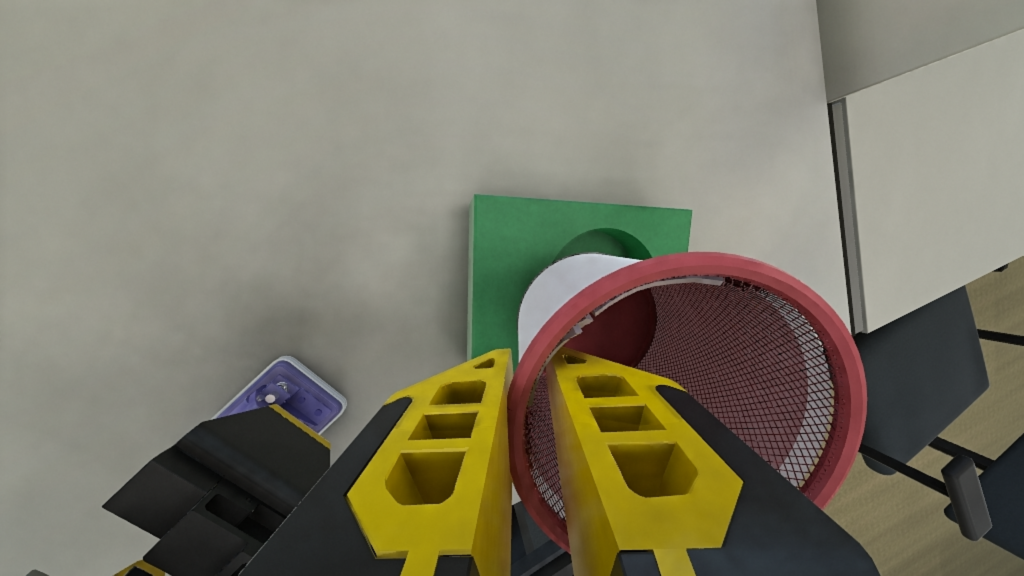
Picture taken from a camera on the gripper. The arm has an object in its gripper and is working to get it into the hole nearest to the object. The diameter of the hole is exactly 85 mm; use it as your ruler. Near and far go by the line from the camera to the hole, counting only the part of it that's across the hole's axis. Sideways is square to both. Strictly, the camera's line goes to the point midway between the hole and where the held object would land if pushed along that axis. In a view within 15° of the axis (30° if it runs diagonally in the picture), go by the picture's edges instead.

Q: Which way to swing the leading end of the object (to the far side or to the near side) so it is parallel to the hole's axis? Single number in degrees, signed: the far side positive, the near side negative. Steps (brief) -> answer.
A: Leading end at (586, 322)
50 mm back along its center line: (618, 358)
If it were straight, that would be at (641, 352)
The difference has a component of 17.2 px to the near side
At about 2.1 px/mm, that's 17.2 / 2.1 = 8.2 mm
Its rear end leans asin(8.2 / 50) = 9° that way, so its leading end points to the far side
Answer: -9
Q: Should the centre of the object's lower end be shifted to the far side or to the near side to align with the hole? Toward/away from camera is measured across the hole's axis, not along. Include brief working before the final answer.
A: Leading end at (586, 322), hole at (604, 291)
Gap along the axis ≈ 30.5 mm
Pushed straight in, it lands at (566, 311)
Its miss has a component of 27.3 px to the near side
Scale that way ≈ 1.35 px/mm
Offset = 27.3 / 1.35 = 20.2 mm
Answer: Far side
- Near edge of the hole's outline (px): (549, 268)
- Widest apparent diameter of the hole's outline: 124 px
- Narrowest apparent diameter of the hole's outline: 111 px
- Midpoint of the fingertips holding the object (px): (529, 360)
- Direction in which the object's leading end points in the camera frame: [-0.01, -0.18, 0.98]
